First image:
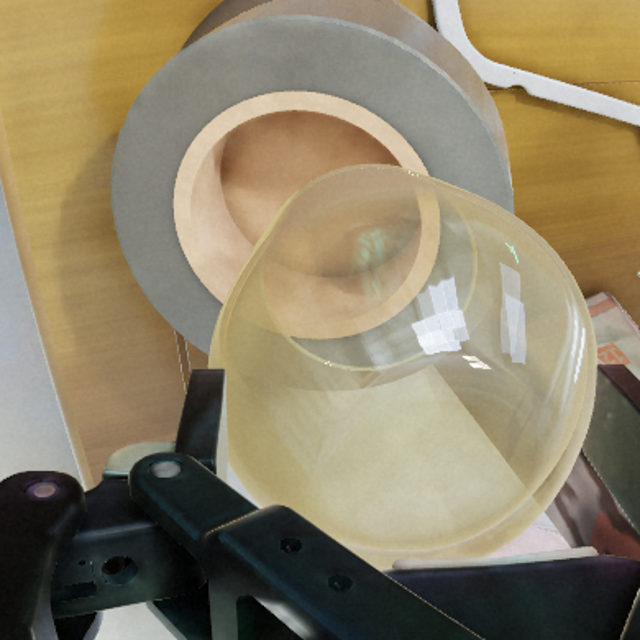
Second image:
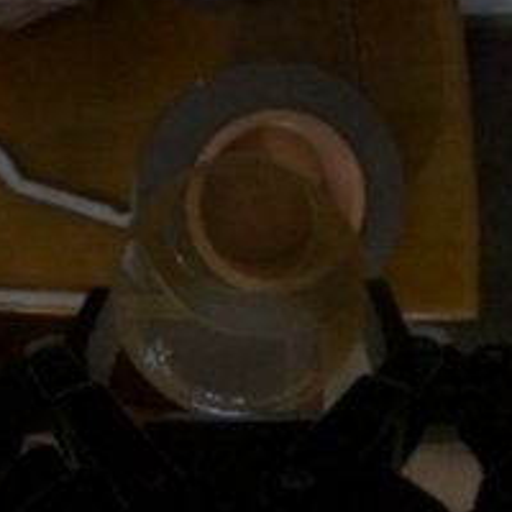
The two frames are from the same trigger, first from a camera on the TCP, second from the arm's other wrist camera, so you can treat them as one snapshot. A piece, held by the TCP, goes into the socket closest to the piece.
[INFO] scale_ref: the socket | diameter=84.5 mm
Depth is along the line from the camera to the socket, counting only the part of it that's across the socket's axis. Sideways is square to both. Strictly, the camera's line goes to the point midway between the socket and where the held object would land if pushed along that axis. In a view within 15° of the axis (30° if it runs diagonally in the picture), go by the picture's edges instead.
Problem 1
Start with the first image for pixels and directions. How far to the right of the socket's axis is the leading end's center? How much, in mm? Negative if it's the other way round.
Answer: 26
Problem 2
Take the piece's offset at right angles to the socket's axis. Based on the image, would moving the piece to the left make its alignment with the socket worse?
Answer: No
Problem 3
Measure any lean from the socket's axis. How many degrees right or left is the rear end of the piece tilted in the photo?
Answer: 11° right.
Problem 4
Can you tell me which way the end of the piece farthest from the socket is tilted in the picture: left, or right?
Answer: Right
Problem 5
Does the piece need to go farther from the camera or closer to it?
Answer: Farther from the camera, by 11 mm.
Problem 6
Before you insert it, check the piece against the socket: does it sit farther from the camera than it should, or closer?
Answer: Closer
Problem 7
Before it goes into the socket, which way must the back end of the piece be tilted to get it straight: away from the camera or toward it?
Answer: The back end must be tilted 12° away from the camera.
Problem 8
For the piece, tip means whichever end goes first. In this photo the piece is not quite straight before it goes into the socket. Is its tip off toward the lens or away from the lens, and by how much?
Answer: Away from the lens, 12°
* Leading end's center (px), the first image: (369, 271)
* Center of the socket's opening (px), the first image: (302, 223)
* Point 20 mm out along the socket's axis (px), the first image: (290, 248)
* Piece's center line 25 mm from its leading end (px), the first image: (380, 302)
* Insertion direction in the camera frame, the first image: [0.21, -0.52, 0.83]
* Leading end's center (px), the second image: (241, 225)
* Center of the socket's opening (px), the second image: (279, 203)
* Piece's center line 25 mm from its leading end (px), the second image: (240, 245)
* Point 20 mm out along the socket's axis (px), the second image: (290, 209)
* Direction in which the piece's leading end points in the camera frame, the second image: [-0.01, -0.30, 0.95]
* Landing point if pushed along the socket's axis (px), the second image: (226, 213)
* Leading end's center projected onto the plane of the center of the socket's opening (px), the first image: (382, 224)
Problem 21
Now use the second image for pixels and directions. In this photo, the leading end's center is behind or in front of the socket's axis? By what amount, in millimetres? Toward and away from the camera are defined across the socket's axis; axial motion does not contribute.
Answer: 22 mm in front
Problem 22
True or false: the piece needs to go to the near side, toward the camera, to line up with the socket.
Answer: False
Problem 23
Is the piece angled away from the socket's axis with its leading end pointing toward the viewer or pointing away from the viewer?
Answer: Away
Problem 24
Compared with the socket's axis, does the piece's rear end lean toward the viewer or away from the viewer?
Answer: Toward
